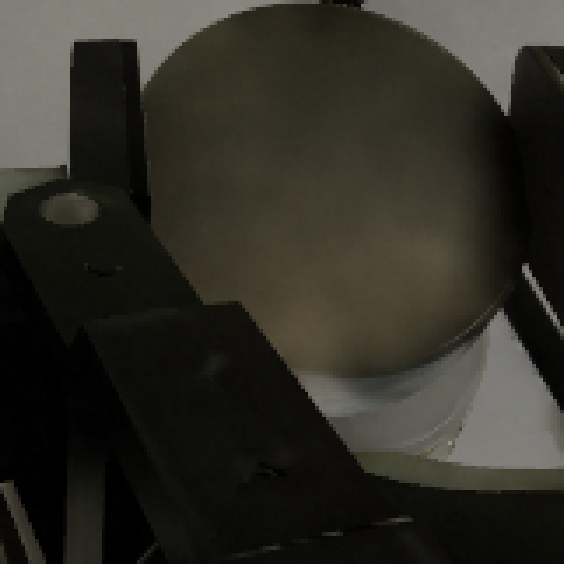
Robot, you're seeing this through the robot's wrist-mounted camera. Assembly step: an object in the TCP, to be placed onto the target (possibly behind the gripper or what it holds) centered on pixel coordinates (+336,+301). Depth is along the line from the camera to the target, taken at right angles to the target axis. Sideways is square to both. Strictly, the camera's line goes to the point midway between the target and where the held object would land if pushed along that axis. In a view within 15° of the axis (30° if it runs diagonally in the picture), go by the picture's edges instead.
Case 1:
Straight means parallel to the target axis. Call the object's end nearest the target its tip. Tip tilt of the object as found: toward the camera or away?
As found, the tip is tilted 5° away from the camera.
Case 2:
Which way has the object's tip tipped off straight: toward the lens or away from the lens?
Away from the lens, by 5°.
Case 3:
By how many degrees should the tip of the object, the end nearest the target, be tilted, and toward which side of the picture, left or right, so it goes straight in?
2° to the left
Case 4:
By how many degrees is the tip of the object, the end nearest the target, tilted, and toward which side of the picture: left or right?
2° to the right
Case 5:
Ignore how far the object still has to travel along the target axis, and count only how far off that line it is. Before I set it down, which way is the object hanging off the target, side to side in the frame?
Left
